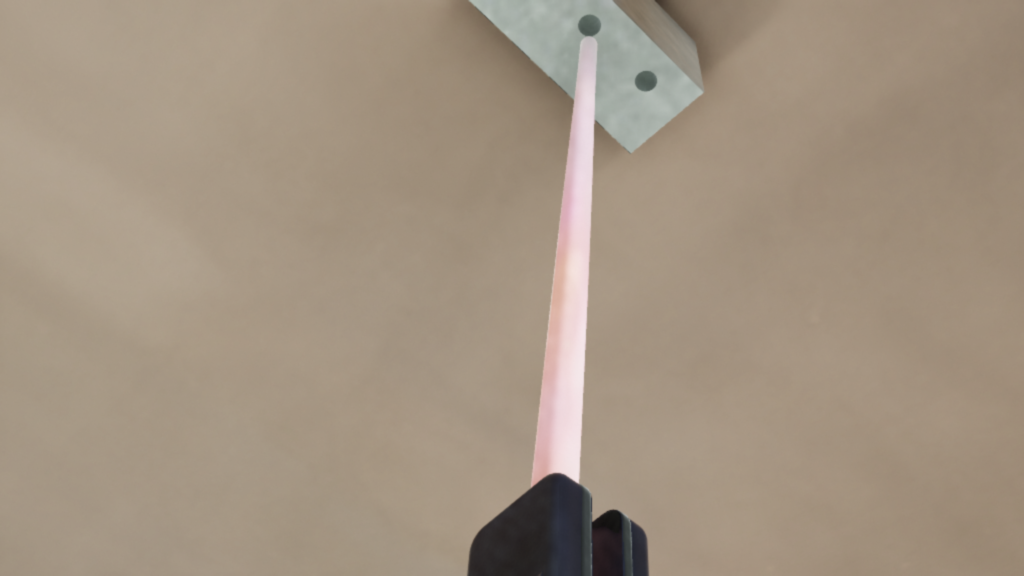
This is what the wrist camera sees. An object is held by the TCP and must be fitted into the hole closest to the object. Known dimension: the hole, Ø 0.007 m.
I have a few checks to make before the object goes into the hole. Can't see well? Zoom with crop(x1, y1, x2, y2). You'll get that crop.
crop(540, 0, 660, 120)
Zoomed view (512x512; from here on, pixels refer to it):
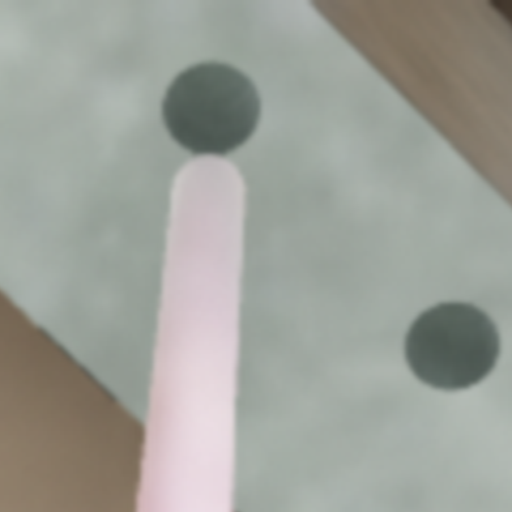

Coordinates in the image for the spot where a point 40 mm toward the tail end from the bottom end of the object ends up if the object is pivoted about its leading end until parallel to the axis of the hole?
[205, 434]

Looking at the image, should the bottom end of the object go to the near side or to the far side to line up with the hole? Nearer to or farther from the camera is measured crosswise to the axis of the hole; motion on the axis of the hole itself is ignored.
Far side

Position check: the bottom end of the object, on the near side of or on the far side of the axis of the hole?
Near side

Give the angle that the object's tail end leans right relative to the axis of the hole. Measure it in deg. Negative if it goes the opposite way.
-1

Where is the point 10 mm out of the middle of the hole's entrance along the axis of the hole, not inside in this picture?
[210, 162]

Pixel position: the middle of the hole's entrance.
[211, 108]

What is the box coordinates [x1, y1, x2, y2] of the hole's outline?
[162, 61, 260, 155]

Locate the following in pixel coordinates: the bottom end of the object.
[209, 179]

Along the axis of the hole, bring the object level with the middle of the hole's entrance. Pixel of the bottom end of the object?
[211, 48]

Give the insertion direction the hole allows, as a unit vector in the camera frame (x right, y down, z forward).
[0.06, -0.56, 0.82]

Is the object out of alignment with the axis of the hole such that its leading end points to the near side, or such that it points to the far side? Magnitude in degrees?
Near side, 1°

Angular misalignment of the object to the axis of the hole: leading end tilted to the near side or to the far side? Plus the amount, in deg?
Near side, 1°

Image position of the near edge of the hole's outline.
[212, 61]

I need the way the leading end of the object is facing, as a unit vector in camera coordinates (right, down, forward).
[0.09, -0.58, 0.81]

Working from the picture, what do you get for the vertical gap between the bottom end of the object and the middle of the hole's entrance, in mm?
24 mm
